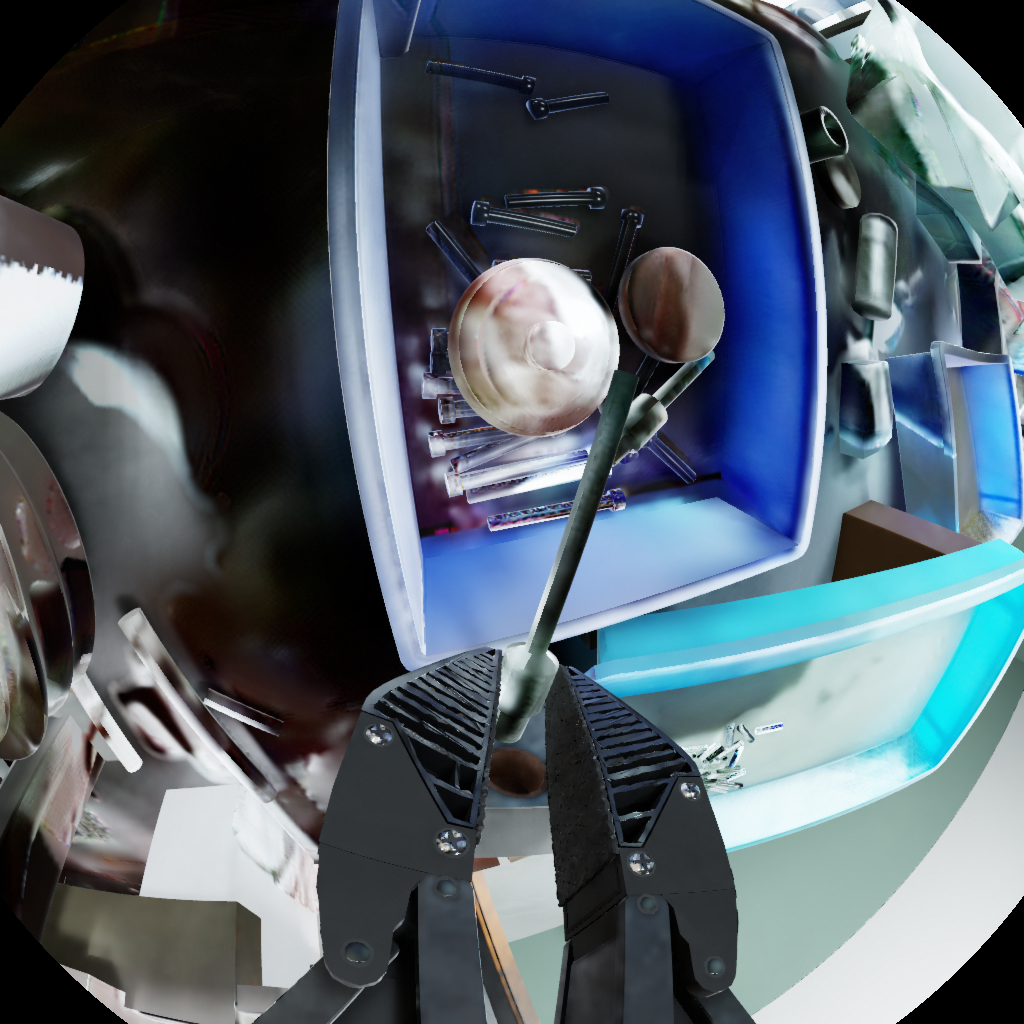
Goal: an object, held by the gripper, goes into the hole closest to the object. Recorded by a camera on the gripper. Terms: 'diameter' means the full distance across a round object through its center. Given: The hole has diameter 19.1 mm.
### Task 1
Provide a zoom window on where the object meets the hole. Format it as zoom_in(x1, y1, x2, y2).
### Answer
zoom_in(360, 530, 660, 830)
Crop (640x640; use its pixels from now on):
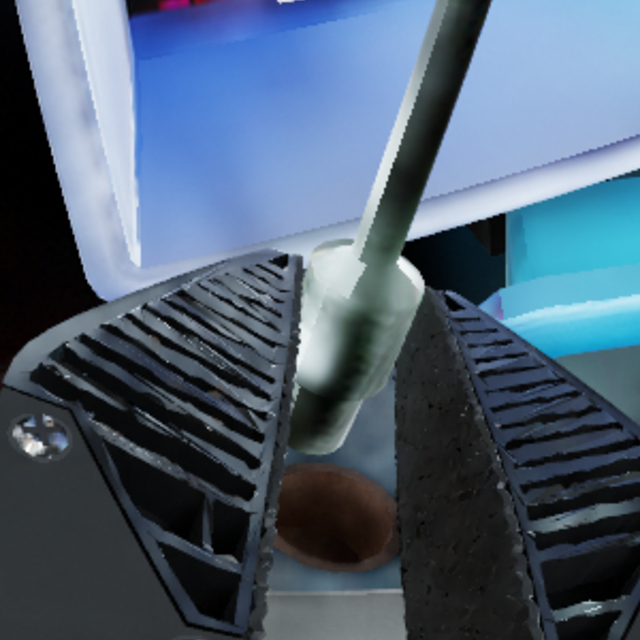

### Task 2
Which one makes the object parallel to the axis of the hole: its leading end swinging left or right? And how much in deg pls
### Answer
1 deg right

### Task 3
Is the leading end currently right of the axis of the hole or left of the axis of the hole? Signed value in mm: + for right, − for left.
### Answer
-7.7

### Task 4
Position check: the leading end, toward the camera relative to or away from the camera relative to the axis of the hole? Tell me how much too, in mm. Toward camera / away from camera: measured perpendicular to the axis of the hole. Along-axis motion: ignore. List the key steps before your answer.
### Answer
Leading end at (308, 428), hole at (330, 514)
Gap along the axis ≈ 8.0 mm
Pushed straight in, it lands at (294, 465)
Its miss has a component of 34.7 px away from the camera
Scale that way ≈ 4.39 px/mm
Offset = 34.7 / 4.39 = 7.9 mm
Answer: 7.9 mm away

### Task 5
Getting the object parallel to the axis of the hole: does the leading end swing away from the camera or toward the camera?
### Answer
Toward

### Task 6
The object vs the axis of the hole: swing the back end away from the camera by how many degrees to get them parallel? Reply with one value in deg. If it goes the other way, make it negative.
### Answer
+2

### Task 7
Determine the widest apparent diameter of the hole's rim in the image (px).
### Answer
131

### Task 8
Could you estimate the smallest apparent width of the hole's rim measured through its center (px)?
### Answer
87

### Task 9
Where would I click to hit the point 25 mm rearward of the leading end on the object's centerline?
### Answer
(356, 301)

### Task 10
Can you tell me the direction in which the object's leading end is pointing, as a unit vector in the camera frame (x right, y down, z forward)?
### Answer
[-0.27, 0.93, 0.25]

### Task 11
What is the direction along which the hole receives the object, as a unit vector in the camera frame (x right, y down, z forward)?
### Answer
[-0.26, 0.94, 0.22]

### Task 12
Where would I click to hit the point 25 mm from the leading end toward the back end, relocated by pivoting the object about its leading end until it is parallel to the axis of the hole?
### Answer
(354, 298)
